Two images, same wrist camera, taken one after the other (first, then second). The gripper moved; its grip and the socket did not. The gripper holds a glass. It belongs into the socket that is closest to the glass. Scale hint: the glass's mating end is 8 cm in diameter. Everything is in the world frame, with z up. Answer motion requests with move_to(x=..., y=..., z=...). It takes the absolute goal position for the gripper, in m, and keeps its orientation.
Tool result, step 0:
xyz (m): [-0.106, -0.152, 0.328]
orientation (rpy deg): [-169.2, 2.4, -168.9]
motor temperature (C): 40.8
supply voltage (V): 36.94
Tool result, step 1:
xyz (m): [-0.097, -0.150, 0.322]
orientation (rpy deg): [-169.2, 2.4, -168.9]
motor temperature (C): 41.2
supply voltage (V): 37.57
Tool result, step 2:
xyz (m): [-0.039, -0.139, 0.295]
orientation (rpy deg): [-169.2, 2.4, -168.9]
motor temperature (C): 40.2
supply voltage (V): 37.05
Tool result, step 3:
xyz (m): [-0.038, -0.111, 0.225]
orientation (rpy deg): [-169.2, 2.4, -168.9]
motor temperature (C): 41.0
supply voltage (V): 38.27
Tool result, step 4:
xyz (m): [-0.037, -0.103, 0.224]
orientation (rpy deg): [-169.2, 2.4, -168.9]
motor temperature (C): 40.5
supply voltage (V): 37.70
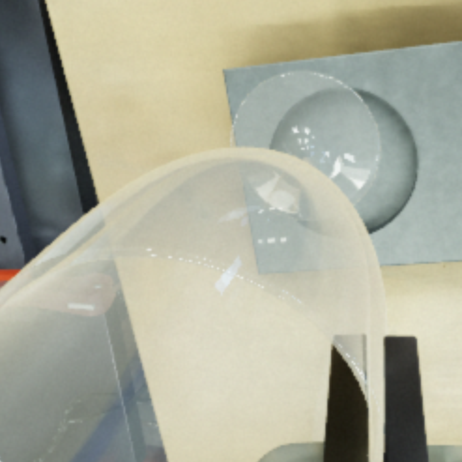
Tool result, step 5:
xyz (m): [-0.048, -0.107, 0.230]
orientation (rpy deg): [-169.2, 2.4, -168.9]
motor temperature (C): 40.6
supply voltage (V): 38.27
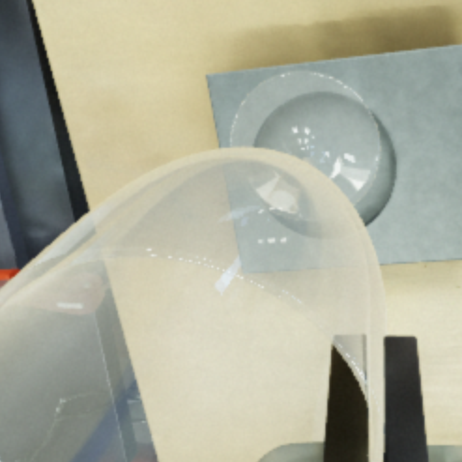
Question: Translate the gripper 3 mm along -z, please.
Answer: move_to(x=-0.048, y=-0.107, z=0.227)

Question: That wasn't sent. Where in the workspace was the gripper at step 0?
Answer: [-0.106, -0.152, 0.328]
